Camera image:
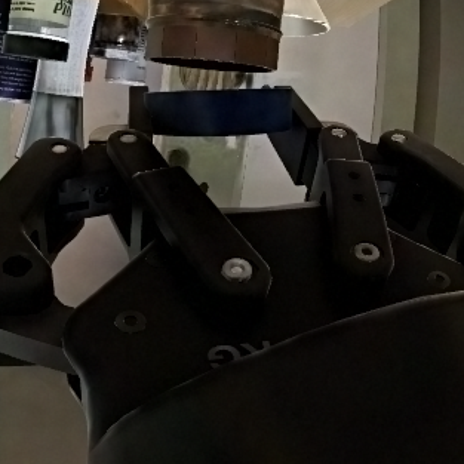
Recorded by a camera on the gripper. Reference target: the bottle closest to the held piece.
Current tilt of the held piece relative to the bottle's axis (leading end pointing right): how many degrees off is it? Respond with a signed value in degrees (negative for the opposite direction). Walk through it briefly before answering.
Leading end at (218, 91)
10 mm back along its center line: (218, 120)
If it were straight, that would be at (214, 120)
The difference has a component of 3.7 px right
At about 2.92 px/mm, that's 3.7 / 2.92 = 1.3 mm
Its rear end leans asin(1.3 / 10) = 7° that way, so its leading end points left
=> -7

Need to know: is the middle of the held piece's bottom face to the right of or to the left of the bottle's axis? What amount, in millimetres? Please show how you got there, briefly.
Leading end at (218, 91), bottle at (210, 66)
Gap along the axis ≈ 8.0 mm
Pushed straight on, it lands at (220, 68)
Its miss has a component of 10.4 px right
Scale that way ≈ 2.94 px/mm
Offset = 10.4 / 2.94 = 3.5 mm
=> 3.5 mm right

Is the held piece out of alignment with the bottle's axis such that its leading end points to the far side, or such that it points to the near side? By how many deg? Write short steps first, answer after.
If it were straight, the held piece would be seen about 89° from end-on
It's seen about 89° from end-on
Its rear end leans 89 - 89 = 0°
=> 0 degrees

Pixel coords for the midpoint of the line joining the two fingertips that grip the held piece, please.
(207, 107)

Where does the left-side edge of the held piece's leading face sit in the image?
(144, 93)

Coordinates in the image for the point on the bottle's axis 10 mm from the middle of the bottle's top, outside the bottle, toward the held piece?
(207, 96)
